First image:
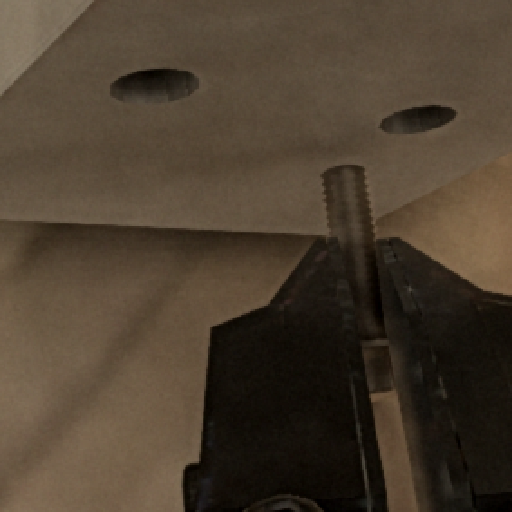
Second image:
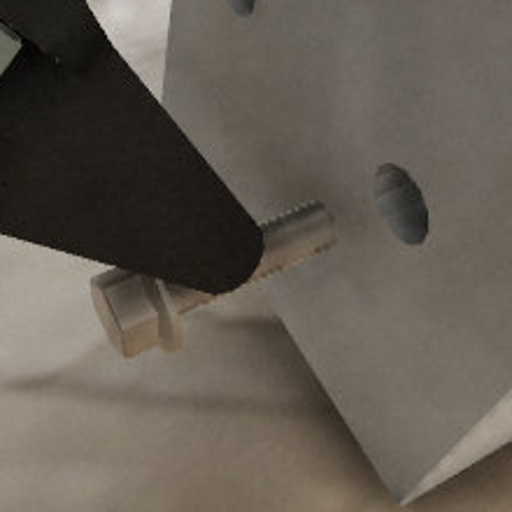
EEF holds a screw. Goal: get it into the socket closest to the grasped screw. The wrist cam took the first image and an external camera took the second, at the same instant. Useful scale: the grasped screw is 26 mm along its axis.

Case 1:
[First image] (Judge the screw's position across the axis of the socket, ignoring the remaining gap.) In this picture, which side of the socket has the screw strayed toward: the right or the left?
It has strayed toward the left.
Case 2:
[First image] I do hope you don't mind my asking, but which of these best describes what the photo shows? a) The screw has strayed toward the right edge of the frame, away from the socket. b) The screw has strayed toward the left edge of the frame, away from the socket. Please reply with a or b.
b
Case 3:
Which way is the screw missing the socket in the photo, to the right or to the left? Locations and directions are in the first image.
It's missing it to the left.
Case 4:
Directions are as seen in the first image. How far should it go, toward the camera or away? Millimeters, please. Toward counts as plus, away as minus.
+3.0 mm
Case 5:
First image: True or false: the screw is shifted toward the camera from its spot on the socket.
False
